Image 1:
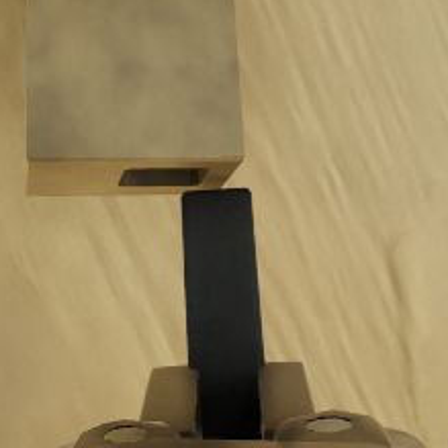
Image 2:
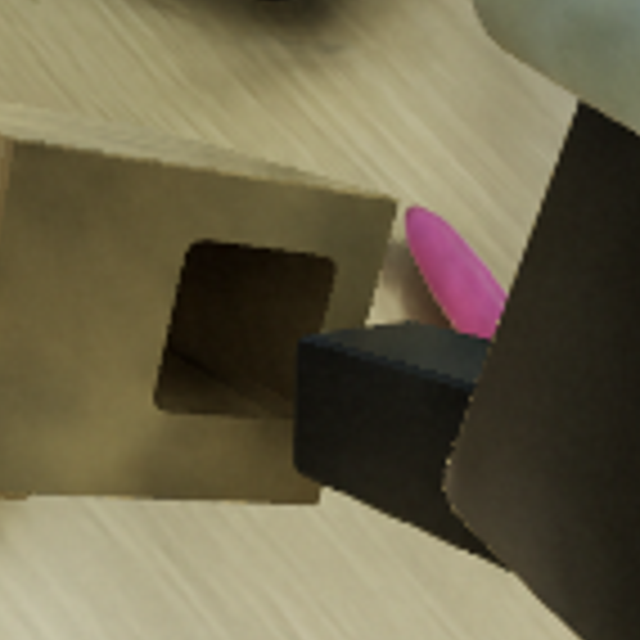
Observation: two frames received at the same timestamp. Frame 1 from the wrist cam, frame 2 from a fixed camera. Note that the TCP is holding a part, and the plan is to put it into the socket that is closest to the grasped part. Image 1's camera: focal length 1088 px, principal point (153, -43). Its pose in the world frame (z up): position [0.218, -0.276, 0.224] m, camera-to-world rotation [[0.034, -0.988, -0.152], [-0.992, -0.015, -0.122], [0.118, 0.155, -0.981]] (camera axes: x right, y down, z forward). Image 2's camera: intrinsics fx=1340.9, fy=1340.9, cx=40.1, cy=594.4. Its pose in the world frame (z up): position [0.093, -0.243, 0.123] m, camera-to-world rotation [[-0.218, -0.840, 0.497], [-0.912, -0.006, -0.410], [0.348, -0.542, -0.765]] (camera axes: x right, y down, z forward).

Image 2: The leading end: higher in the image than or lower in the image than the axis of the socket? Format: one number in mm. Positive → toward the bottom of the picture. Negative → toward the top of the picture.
1
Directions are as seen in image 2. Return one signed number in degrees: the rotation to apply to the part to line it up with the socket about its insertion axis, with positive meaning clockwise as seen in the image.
12
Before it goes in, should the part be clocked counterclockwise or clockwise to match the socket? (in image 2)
clockwise
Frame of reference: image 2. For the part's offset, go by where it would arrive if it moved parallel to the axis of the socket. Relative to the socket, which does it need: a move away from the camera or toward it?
toward
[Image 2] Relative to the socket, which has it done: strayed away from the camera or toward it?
away
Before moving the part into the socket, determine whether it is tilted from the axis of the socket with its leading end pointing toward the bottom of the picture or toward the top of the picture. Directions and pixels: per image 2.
down
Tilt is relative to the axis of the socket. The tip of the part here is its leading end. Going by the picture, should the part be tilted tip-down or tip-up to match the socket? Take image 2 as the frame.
tip-up
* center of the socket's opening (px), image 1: (162, 177)
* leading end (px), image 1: (217, 197)
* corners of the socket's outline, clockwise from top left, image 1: (124, 168), (211, 167), (198, 185), (116, 186)
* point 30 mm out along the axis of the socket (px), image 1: (170, 380)
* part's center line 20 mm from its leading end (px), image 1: (225, 325)
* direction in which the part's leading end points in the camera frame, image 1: [-0.03, -0.87, 0.49]
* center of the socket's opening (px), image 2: (245, 334)
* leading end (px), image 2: (350, 395)
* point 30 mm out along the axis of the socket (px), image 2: (503, 465)
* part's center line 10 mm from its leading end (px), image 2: (430, 422)
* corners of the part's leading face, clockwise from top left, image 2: (289, 334), (413, 316), (407, 452), (287, 474)
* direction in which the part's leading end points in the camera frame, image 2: [-0.37, -0.33, 0.87]
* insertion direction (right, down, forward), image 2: [-0.37, -0.41, 0.83]
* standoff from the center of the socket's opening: 3 mm
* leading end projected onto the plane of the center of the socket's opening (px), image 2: (332, 386)
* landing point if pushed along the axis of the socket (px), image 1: (216, 181)
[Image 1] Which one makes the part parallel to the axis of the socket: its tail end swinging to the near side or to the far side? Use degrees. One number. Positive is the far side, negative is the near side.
6
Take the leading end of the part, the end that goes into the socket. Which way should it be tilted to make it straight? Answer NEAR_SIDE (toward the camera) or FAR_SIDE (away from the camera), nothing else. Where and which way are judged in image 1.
NEAR_SIDE
